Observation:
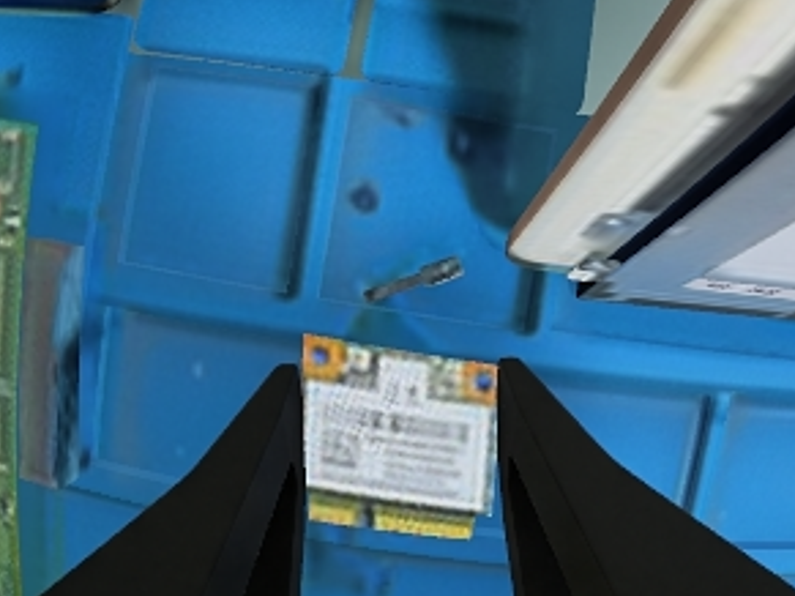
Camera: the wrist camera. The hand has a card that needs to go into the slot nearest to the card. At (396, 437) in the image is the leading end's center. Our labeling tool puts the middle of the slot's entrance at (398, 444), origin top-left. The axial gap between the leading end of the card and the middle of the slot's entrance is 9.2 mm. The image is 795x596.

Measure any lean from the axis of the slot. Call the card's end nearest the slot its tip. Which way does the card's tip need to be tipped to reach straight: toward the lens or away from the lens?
Toward the lens, by 9°.

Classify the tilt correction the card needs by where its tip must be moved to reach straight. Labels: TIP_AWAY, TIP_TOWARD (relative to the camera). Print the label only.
TIP_TOWARD

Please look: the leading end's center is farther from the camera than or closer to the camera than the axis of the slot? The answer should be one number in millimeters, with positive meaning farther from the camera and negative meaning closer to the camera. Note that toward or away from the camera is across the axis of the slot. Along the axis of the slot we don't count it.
-4

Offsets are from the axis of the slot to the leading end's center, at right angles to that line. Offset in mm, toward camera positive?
4 mm
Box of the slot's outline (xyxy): [90, 305, 711, 549]
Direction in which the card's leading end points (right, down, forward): [-0.01, 0.21, 0.98]
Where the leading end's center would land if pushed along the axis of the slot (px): (396, 423)
